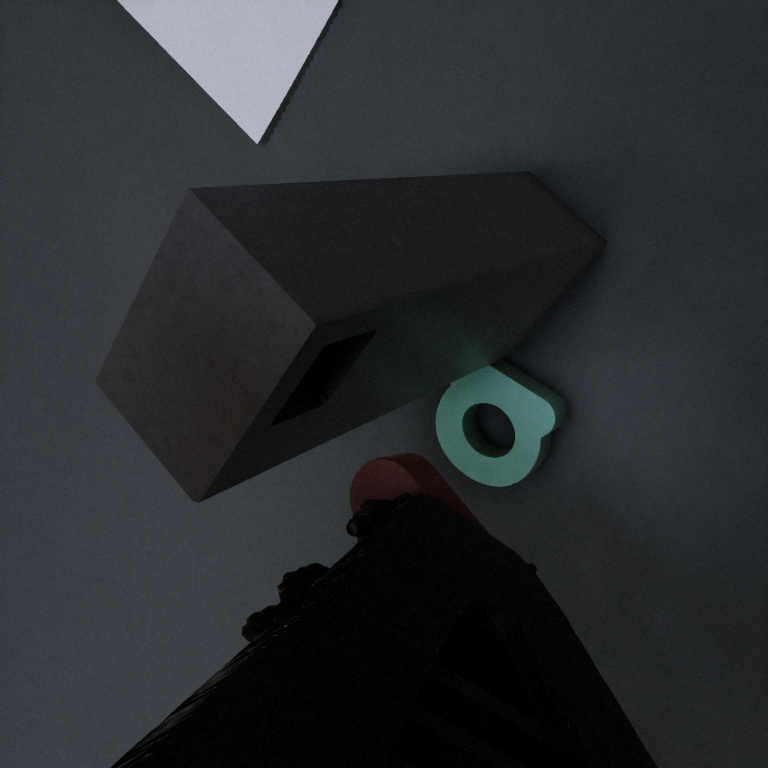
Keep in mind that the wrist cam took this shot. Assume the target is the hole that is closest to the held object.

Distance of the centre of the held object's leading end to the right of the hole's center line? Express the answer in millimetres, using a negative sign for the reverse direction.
-2.6
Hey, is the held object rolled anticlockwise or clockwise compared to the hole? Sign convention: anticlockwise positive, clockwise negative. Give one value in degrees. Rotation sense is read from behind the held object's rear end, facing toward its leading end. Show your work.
Across its leading end, its midline runs from (355, 484) to (392, 445)
Matched to the hole, that would run from (358, 483) to (389, 445)
So it's rolled about 9° clockwise
Final answer: -9
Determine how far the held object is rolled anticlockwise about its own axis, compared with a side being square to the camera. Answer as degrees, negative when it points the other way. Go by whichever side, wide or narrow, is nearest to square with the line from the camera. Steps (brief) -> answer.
Across its leading end, its midline runs from (355, 484) to (392, 445)
Square to the camera, that would run from (349, 484) to (397, 446)
So it's rolled about 29° anticlockwise
Final answer: +29
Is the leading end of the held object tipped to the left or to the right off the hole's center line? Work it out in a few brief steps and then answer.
Leading end at (373, 465)
10 mm back along its center line: (428, 535)
If it were straight, that would be at (434, 531)
The difference has a component of 6.5 px to the left
At about 9.23 px/mm, that's 6.5 / 9.23 = 0.7 mm
Its rear end leans asin(0.7 / 10) = 4° that way, so its leading end points to the right
Final answer: Right
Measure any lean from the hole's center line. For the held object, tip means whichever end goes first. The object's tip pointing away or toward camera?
away
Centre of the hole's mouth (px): (324, 377)
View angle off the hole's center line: 73°
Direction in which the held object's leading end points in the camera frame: [-0.60, -0.72, 0.35]
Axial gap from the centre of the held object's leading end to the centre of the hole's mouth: 11.5 mm
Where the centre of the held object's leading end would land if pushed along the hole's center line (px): (307, 392)
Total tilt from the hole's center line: 7°
